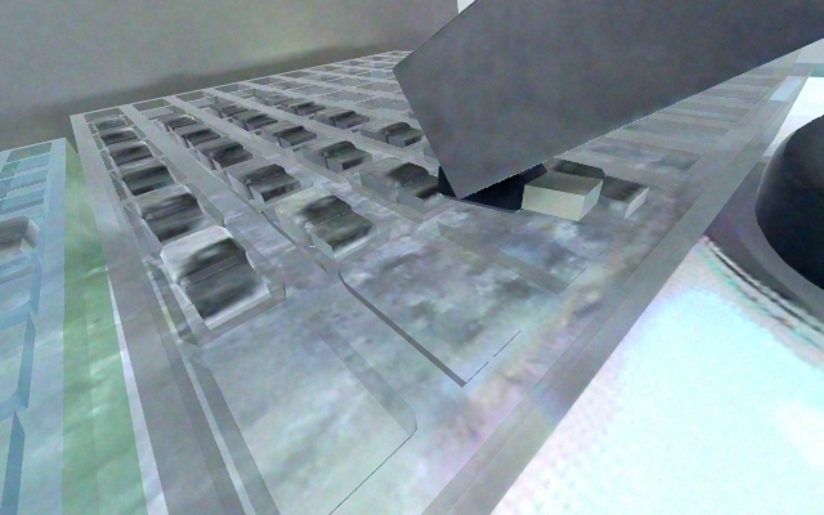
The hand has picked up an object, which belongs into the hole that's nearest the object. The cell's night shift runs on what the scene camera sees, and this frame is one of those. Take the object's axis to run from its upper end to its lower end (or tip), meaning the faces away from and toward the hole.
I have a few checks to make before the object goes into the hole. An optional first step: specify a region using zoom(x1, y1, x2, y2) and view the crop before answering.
zoom(300, 40, 700, 440)
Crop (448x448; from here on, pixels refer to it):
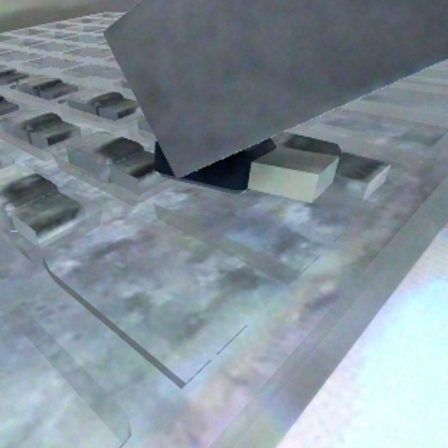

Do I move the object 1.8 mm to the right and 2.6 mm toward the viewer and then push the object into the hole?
No. That move goes the wrong way. Swing the object's upper end 10 degrees toward the viewer, pivoting on its lower end. Twist it 9 degrees clockwise, as seen from its upper end. Move the object 1.8 mm to the right and 2.6 mm away from the viewer. Then slide it straight in.

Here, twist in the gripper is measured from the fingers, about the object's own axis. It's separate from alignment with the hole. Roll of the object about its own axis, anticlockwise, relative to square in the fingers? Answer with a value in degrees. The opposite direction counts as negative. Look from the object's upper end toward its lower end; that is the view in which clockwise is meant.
-18

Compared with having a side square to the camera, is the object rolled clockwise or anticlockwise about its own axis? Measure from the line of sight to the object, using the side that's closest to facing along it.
Clockwise
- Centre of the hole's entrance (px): (243, 208)
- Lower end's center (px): (236, 181)
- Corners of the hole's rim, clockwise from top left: (146, 199), (205, 166), (356, 219), (301, 272)
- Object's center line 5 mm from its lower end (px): (240, 154)
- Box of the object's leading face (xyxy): [155, 160, 329, 209]
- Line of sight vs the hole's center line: 58 degrees
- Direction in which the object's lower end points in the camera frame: [0.00, 0.88, 0.48]
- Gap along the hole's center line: 7.3 mm
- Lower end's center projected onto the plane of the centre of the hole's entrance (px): (232, 214)
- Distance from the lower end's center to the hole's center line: 3.2 mm
